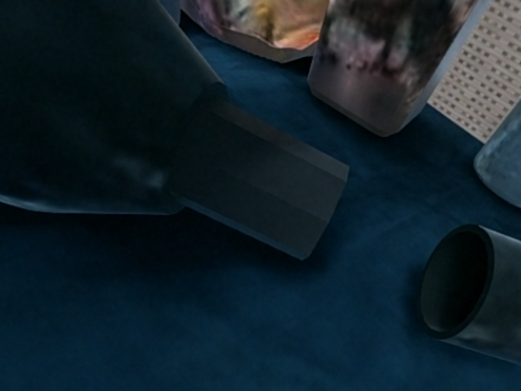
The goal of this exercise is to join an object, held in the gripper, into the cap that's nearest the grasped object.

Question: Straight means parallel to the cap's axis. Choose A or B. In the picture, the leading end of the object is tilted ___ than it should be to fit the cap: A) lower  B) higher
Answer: A
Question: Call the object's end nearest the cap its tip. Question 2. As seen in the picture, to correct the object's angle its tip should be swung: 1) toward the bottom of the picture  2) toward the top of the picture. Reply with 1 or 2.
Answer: 2
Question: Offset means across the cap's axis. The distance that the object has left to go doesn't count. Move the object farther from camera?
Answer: No
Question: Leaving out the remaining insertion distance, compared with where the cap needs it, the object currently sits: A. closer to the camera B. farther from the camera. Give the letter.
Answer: B
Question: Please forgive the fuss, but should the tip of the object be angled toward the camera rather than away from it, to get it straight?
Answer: No
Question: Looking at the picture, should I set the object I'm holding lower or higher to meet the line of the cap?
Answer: lower
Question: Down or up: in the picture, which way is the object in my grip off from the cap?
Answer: up
